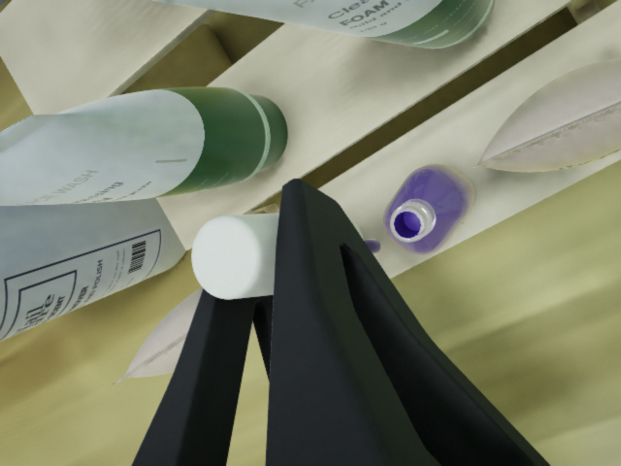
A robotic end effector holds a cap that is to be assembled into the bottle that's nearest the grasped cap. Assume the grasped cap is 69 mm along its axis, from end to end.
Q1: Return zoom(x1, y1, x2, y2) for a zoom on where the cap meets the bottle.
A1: zoom(350, 180, 460, 290)
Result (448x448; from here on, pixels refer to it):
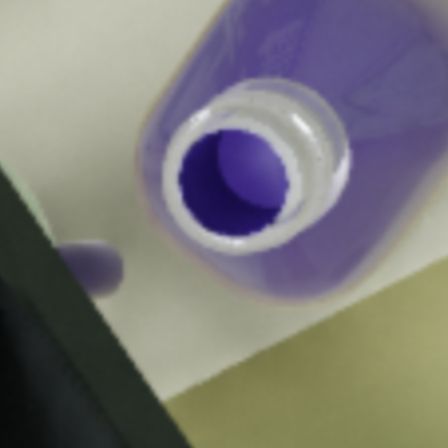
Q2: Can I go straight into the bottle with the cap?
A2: No. Swing the cap's tail end 5° right and 10° toward the bottom of the picture, pivoting on its leading end. Shift the cap 3 mm left and 3 mm toward the bottom of the picture. Then slide it straight in.
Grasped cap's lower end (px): (103, 269)
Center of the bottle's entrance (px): (232, 183)
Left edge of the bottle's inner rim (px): (178, 178)
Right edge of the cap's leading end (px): (132, 272)
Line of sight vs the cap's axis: 22°
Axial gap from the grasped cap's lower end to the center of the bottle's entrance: 46 mm
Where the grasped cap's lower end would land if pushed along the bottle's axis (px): (275, 145)
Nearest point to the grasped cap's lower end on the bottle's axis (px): (52, 315)
